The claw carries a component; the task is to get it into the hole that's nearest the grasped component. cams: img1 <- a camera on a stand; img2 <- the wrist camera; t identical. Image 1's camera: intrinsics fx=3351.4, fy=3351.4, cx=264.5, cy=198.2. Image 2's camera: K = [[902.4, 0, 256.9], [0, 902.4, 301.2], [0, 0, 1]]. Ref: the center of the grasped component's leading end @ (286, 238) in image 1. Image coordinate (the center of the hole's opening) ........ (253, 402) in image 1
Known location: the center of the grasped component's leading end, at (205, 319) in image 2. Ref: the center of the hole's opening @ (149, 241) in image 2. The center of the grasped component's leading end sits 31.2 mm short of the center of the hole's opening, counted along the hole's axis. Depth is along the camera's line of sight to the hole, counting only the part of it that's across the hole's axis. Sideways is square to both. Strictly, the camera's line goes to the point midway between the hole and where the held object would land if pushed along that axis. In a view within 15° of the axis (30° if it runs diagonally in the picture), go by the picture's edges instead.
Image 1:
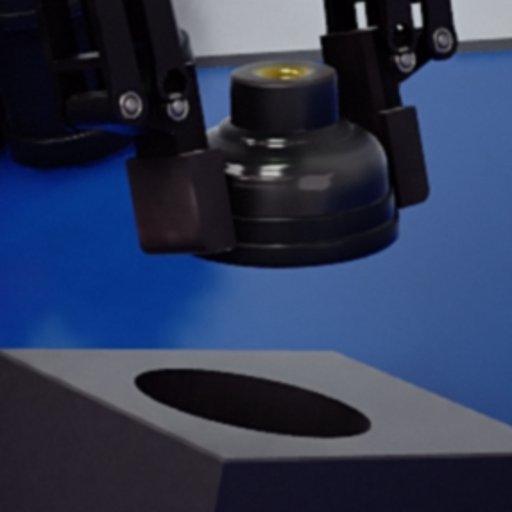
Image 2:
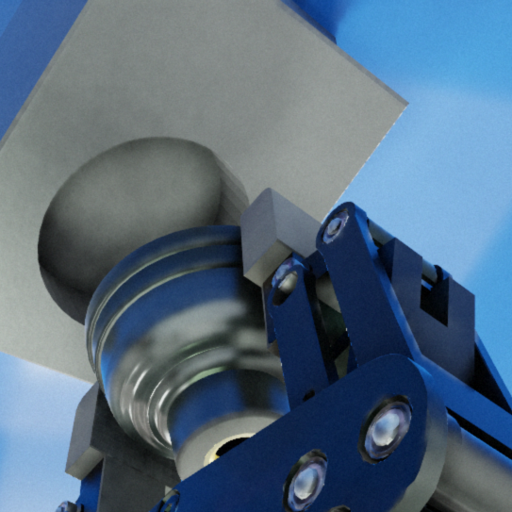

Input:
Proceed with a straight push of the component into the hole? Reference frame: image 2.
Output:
Not yet. Swing the component's rear end 13° right and 2° closer to the camera, pivoting on its leading end. Then guide it straight in.
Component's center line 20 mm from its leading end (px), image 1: (284, 131)
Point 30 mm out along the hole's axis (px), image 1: (283, 244)
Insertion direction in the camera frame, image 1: [-0.19, 0.97, 0.16]
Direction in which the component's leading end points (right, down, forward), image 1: [0.02, 0.97, 0.26]
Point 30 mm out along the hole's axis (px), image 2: (201, 319)
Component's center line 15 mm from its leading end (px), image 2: (221, 381)
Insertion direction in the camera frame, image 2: [-0.40, -0.51, 0.77]
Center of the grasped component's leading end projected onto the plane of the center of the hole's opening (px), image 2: (150, 238)
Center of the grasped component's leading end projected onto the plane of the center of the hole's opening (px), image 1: (254, 401)
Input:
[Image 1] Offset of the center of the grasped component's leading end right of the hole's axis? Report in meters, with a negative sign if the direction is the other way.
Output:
+0.0003
